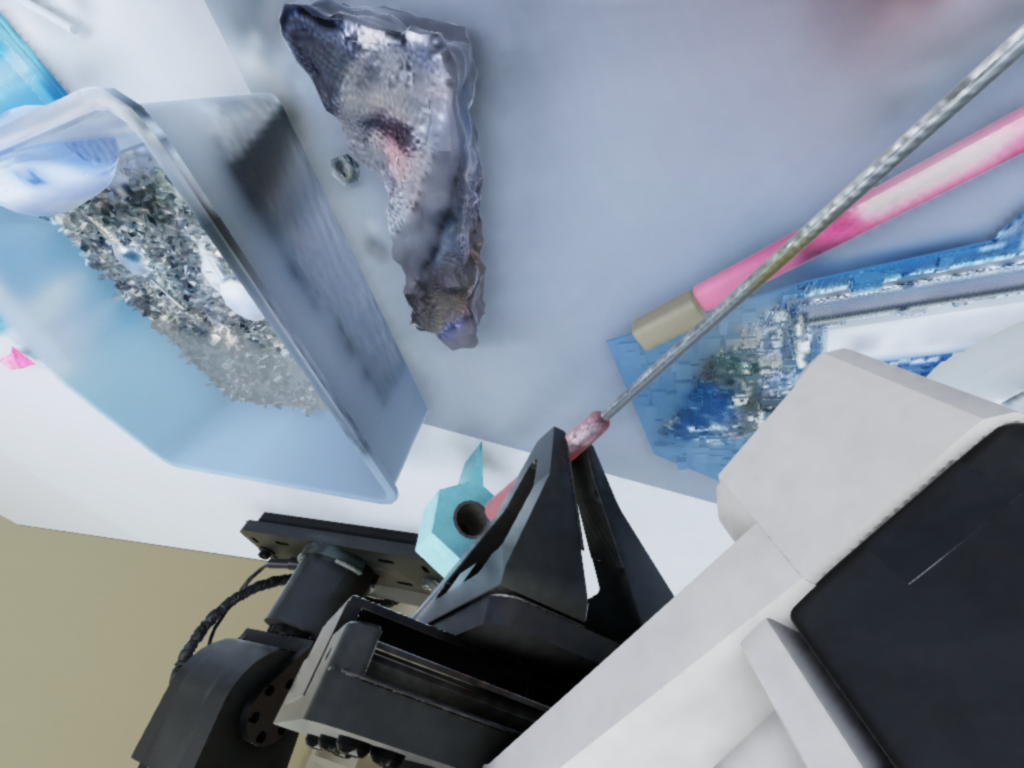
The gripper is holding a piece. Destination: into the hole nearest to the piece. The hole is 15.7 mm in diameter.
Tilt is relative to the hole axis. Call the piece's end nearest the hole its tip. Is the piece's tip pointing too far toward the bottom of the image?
Yes

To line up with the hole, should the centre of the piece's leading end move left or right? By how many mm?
7.6 mm left

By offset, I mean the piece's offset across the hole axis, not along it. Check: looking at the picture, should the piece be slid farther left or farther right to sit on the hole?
Farther left

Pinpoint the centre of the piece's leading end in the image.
x=494, y=513

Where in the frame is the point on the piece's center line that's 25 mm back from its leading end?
x=519, y=490

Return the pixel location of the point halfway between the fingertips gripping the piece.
x=564, y=442

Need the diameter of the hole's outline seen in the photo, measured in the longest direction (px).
33

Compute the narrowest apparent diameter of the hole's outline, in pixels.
29

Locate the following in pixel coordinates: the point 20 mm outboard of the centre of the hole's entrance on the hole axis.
x=488, y=503

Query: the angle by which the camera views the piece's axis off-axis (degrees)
35.7

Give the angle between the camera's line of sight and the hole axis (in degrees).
29.1

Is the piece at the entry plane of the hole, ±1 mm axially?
No

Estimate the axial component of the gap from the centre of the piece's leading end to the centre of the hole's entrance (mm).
9.3

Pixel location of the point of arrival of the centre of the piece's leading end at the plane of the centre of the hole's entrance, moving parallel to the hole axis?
x=486, y=520

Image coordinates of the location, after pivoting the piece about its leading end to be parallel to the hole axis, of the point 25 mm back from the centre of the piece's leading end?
x=517, y=492
